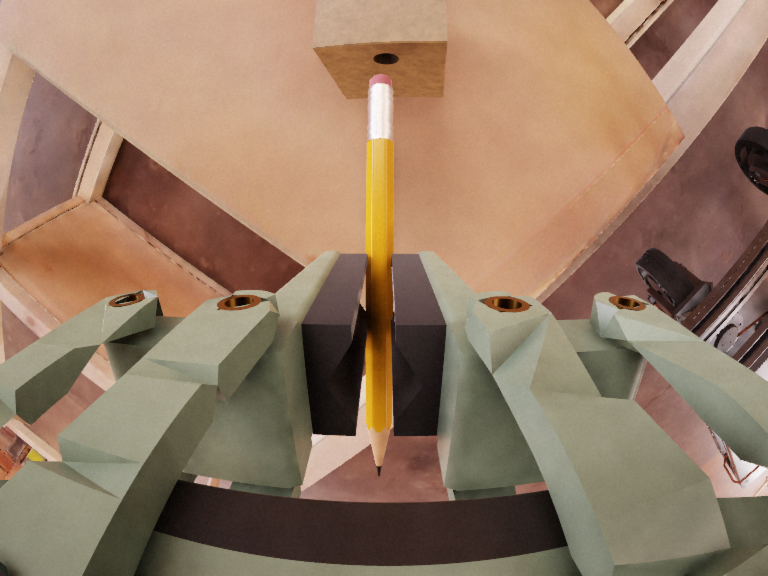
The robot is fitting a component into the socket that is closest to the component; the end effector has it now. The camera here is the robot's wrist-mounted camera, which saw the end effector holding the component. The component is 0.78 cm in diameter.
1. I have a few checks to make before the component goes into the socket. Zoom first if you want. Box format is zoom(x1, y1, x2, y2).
zoom(270, 0, 460, 190)
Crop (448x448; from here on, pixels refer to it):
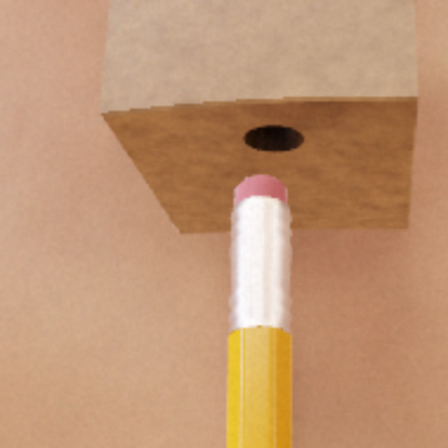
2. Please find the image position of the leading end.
(261, 183)
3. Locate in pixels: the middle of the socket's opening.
(273, 139)
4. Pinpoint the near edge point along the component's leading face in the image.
(261, 171)
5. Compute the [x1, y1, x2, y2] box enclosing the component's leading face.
[235, 171, 287, 195]
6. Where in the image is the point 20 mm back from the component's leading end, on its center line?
(260, 321)
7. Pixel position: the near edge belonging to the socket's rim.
(274, 125)
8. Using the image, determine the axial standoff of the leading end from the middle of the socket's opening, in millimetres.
10
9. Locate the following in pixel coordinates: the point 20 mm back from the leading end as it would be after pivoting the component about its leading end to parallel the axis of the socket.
(258, 325)
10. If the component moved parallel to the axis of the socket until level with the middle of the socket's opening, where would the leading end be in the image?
(262, 121)
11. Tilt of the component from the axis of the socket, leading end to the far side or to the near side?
far side
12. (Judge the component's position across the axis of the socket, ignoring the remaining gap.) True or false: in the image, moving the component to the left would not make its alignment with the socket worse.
False
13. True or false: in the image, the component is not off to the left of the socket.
False
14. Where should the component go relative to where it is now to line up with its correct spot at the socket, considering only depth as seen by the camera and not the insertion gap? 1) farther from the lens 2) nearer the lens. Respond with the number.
1
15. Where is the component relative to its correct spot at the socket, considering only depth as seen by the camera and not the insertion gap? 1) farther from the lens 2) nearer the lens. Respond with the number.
2
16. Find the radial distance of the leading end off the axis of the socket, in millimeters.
6
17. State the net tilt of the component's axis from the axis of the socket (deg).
5
